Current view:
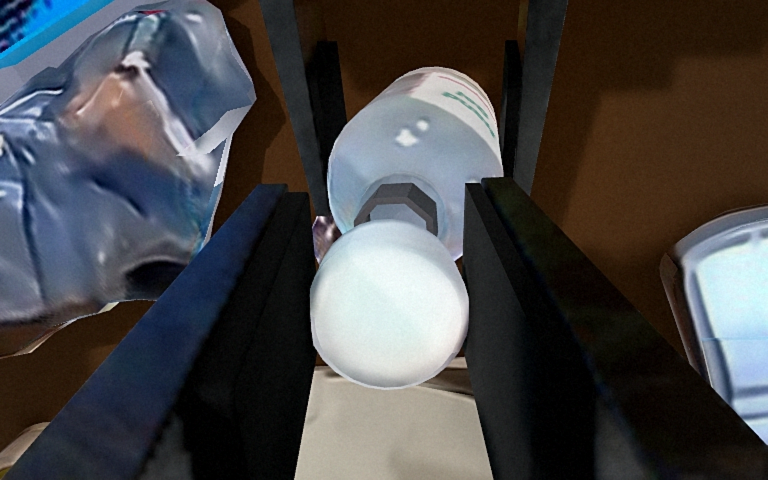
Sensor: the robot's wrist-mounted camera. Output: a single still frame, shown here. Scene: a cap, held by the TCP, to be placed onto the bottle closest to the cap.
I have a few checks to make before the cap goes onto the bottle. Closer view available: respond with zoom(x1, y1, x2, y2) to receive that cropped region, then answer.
zoom(240, 60, 540, 360)
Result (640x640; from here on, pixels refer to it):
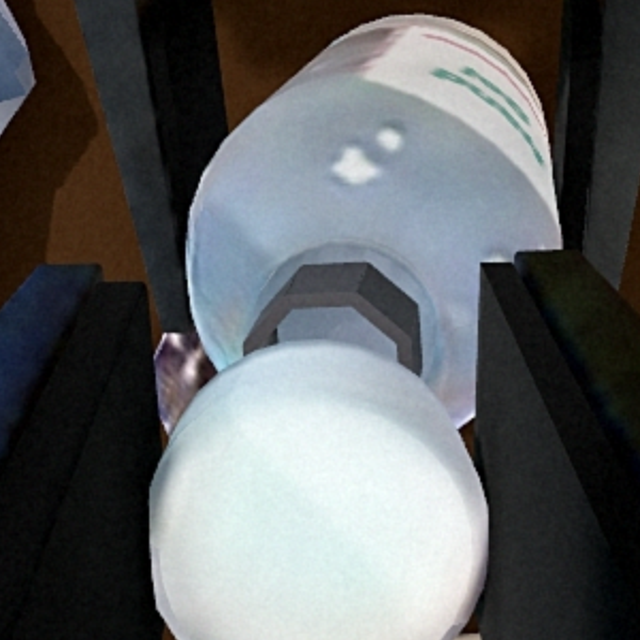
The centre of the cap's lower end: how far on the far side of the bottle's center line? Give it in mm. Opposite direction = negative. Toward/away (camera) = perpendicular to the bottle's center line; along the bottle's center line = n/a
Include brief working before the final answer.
Leading end at [315, 488], bottle at [328, 375]
Gap along the axis ≈ 26.5 mm
Pushed straight on, it lands at [359, 350]
Its miss has a component of 32.6 px towards the camera
Scale that way ≈ 9.77 px/mm
Offset = 32.6 / 9.77 = 3.3 mm
Answer: -3.3
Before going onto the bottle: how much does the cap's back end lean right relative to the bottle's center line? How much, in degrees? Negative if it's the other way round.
5
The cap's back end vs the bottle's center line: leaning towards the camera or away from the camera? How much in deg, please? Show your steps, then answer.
If it were straight, the cap would be seen about 30° from end-on
It's seen about 18° from end-on
Its back end leans 30 - 18 = 12° towards the camera, so its leading end points away from the camera
Answer: Towards, 12°
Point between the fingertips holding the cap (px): [312, 430]
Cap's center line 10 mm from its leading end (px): [315, 538]
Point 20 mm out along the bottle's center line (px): [292, 475]
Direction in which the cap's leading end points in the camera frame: [0.01, -0.23, 0.97]
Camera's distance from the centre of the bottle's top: 10.7 cm
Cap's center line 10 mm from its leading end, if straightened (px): [292, 564]
